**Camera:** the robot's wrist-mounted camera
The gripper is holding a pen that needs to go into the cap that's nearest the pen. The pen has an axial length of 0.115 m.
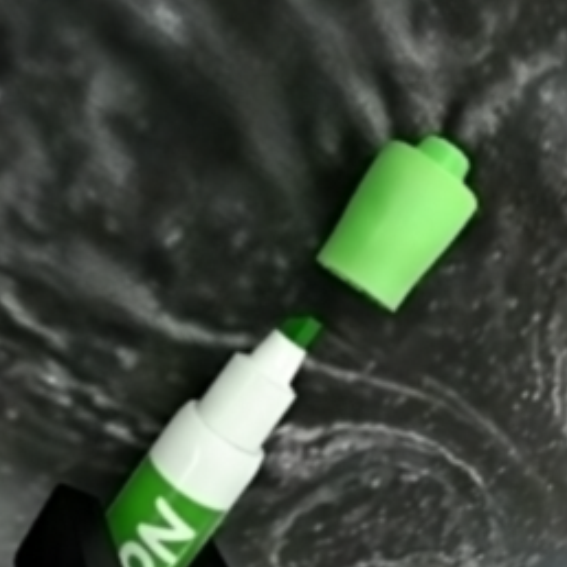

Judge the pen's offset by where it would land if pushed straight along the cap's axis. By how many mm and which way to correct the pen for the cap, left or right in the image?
3 mm right

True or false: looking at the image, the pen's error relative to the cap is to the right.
False

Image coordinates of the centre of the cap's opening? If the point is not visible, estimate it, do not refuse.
[354, 285]

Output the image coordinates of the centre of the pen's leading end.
[312, 317]

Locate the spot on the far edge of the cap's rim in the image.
[353, 286]

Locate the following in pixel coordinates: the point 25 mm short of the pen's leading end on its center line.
[222, 439]

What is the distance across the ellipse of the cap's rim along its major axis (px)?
77

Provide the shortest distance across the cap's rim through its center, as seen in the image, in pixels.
4

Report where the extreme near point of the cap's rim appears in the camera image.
[356, 284]

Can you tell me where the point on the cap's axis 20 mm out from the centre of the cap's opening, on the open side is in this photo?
[285, 385]

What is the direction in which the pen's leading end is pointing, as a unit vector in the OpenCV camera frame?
[0.59, -0.80, 0.06]

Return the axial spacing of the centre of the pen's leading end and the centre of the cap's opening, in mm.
8

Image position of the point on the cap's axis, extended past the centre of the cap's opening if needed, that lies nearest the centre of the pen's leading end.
[326, 326]

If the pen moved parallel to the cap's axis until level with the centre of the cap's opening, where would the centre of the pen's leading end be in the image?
[341, 275]
